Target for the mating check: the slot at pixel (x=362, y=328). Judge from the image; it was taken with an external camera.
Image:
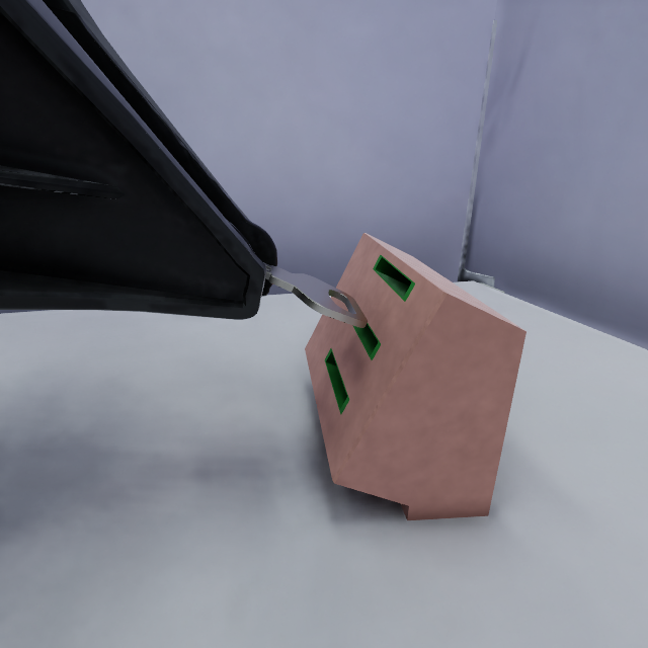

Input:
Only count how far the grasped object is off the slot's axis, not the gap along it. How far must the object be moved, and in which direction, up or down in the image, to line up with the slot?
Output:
4 mm down
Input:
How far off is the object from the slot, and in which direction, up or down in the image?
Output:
4 mm up
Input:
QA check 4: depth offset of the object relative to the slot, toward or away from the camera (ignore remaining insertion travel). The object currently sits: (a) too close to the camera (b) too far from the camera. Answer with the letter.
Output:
a
